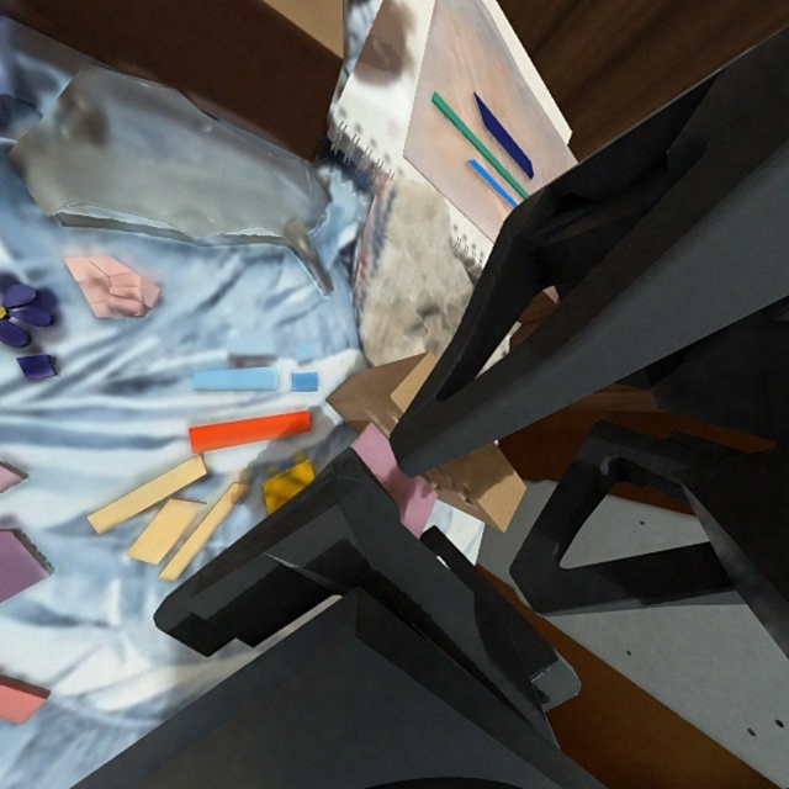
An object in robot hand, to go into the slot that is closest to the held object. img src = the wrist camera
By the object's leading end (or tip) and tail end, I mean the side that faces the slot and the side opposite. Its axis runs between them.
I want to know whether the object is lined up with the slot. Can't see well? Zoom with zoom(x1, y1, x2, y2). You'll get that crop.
zoom(330, 370, 460, 500)
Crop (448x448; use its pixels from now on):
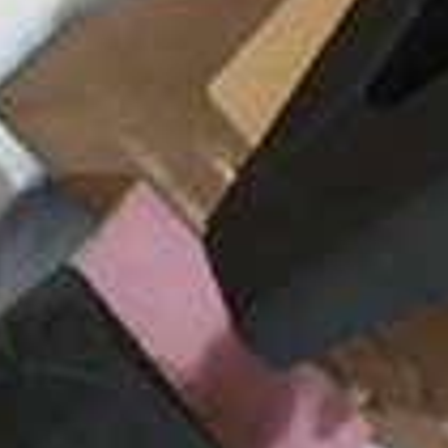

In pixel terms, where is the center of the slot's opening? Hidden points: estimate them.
[267, 293]

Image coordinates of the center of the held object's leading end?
[258, 309]

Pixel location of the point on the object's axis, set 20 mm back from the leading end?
[204, 399]

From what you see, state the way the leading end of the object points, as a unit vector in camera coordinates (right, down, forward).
[0.48, -0.62, 0.61]

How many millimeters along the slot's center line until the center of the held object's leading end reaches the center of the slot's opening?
3.1 mm

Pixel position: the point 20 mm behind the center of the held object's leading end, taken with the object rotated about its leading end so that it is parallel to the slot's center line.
[190, 397]

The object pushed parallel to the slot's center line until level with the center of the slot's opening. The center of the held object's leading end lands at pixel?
[268, 296]

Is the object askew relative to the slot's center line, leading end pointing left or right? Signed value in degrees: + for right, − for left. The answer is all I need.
-6

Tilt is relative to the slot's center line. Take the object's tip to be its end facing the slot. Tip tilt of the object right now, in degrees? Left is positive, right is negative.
+6°

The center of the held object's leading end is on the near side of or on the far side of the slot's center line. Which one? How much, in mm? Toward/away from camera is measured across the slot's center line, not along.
Hard to tell from this view: probably between 1.0 mm to the near side and 12.0 mm to the far side. A closer look or another angle would help.

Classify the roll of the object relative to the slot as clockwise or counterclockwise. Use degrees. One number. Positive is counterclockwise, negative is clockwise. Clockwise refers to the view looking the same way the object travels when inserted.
5

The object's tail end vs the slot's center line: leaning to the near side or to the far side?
Near side

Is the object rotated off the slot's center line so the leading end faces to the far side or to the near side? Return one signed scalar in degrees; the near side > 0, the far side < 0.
-14
